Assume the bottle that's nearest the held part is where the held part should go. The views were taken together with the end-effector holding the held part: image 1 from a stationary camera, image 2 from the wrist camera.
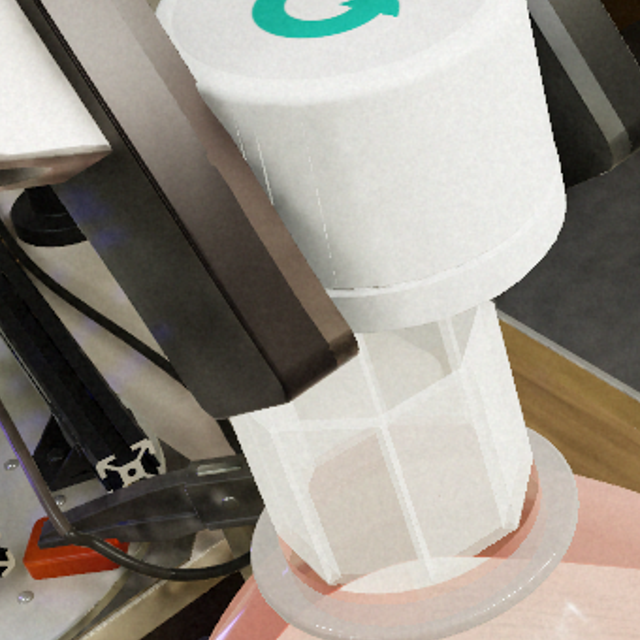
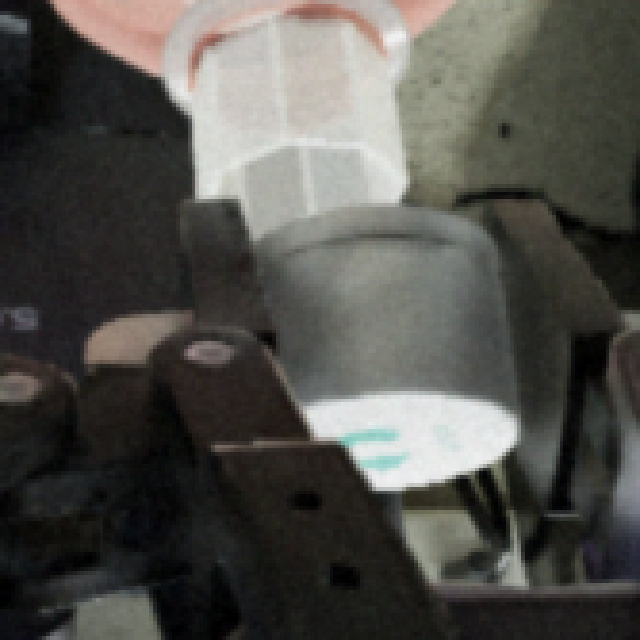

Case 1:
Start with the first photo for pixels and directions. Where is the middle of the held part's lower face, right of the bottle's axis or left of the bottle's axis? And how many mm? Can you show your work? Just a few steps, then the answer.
Leading end at (392, 222), bottle at (355, 342)
Gap along the axis ≈ 9.6 mm
Pushed straight on, it lands at (416, 307)
Its miss has a component of 68.6 px right
Scale that way ≈ 10.83 px/mm
Offset = 68.6 / 10.83 = 6.3 mm
Answer: Right, 6.3 mm
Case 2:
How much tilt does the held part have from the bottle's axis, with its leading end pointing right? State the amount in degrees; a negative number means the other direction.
-1
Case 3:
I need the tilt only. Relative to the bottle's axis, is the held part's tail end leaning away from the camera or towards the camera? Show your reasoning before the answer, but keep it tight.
If it were straight, the held part would be seen about 59° from end-on
It's seen about 55° from end-on
Its tail end leans 59 - 55 = 4° towards the camera, so its leading end points away from the camera
Answer: Towards
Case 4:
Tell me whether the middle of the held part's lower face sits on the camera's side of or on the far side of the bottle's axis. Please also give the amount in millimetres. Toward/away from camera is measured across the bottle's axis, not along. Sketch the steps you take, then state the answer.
The first photo: leading end at (392, 222), bottle at (355, 342)
The second photo: leading end at (365, 267), bottle at (301, 200)
Let g be the gap along the axis, d the offset away from the first photo's camera, and s the offset to the right in the first photo
s ≈ 6.3 mm
In the first photo it looks 9.3 mm out along the axis: 0.82 g + 0.57 d - 0.01 s = 9.3
In the second photo it looks 9.1 mm out along the axis: 0.82 g - 0.43 d + 0.37 s = 9.1
Solving: g = 9.6 mm, d = 2.6 mm
Answer: Far side, 2.6 mm
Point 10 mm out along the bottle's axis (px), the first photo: (326, 253)
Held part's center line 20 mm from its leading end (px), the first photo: (341, 26)
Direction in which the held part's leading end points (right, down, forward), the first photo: [0.09, 0.70, 0.71]
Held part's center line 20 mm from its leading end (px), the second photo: (383, 422)
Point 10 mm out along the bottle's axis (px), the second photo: (310, 268)
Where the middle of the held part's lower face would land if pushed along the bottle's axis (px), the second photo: (355, 203)
